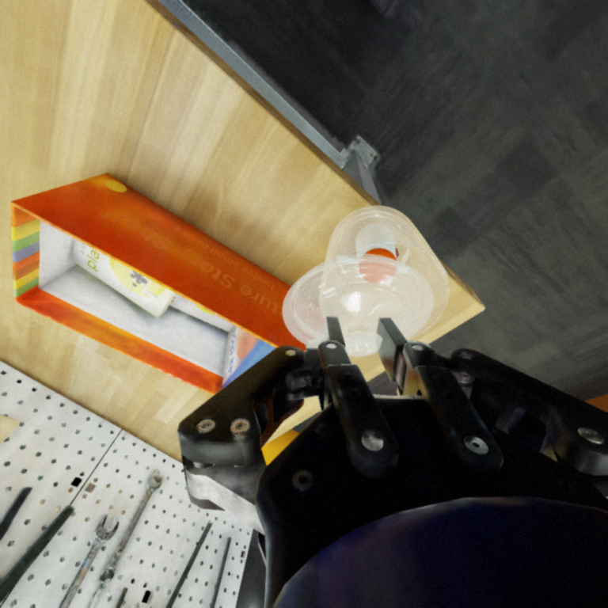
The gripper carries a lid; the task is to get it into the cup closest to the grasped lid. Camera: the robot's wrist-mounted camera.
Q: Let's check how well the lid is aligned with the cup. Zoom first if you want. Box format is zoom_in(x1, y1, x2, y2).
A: zoom_in(200, 150, 520, 470)
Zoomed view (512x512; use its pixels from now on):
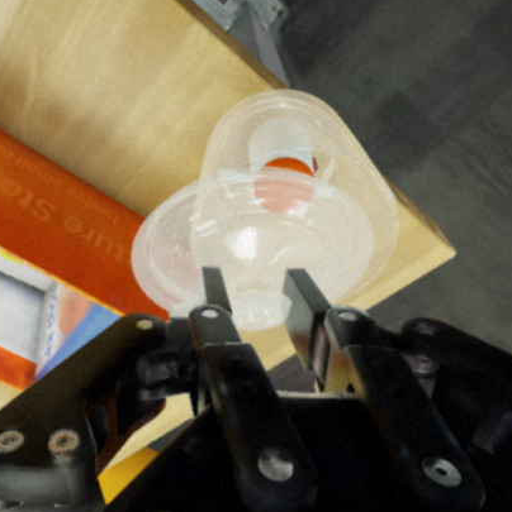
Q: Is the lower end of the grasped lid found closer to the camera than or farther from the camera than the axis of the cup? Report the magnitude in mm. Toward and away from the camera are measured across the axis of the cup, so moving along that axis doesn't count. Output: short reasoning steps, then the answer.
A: Leading end at [246, 245], cup at [290, 241]
Gap along the axis ≈ 14.5 mm
Pushed straight in, it lands at [245, 226]
Its miss has a component of 20.4 px closer to the camera
Scale that way ≈ 1.85 px/mm
Offset = 20.4 / 1.85 = 11.0 mm
=> Closer, 11.0 mm
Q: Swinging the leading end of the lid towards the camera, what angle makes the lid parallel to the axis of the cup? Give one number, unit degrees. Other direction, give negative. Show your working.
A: If it were straight, the lid would be seen about 36° from end-on
It's seen about 49° from end-on
Its rear end leans 49 - 36 = 13° farther from the camera, so its leading end points closer to the camera
=> -13
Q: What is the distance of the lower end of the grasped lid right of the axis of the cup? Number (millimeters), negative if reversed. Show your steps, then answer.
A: Leading end at [246, 245], cup at [290, 241]
Gap along the axis ≈ 14.5 mm
Pushed straight in, it lands at [245, 226]
Its miss has a component of 42.9 px left
Scale that way ≈ 2.32 px/mm
Offset = 42.9 / 2.32 = 18.5 mm
=> -18.5
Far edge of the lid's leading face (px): [255, 301]
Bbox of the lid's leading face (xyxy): [145, 165, 352, 302]
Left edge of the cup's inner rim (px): [194, 252]
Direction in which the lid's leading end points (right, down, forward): [0.03, -0.75, 0.66]
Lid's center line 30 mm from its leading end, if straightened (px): [248, 294]
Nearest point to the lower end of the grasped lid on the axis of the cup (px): [294, 261]
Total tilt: 13°
